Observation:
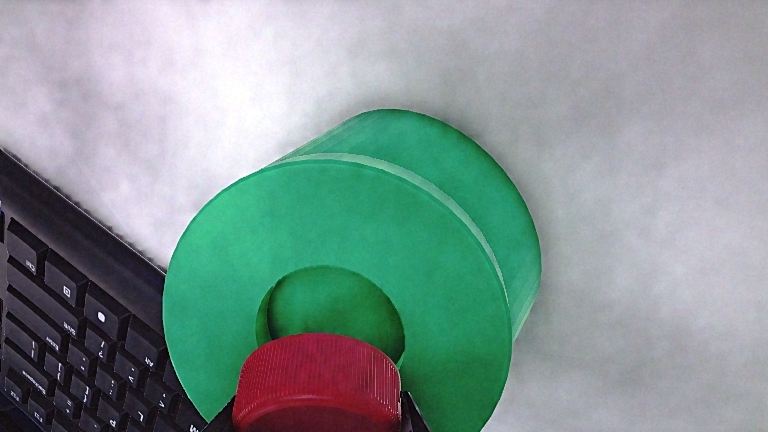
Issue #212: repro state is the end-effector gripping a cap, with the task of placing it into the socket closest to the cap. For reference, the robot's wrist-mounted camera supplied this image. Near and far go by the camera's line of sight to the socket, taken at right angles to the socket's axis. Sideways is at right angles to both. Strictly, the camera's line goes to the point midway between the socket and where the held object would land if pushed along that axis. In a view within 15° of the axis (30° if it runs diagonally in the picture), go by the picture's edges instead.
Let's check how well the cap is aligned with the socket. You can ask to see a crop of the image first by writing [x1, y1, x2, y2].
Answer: [200, 152, 480, 432]
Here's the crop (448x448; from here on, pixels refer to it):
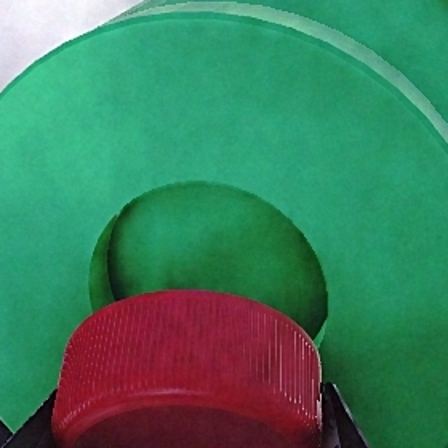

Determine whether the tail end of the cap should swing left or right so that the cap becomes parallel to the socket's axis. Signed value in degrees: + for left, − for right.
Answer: 19

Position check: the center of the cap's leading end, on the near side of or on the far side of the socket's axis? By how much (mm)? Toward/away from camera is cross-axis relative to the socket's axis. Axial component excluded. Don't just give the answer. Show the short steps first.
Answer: Leading end at (193, 369), socket at (205, 297)
Gap along the axis ≈ 14.4 mm
Pushed straight in, it lands at (220, 313)
Its miss has a component of 7.3 px to the far side
Scale that way ≈ 6.49 px/mm
Offset = 7.3 / 6.49 = 1.1 mm
Answer: 1.1 mm to the far side

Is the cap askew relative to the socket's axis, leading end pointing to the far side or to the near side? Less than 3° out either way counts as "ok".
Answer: near side
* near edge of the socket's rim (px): (257, 196)
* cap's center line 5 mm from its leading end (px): (190, 407)
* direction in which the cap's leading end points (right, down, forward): [-0.01, -0.64, 0.77]
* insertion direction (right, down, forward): [0.15, -0.24, 0.96]
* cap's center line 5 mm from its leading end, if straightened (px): (182, 392)
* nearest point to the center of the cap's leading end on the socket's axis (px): (176, 351)
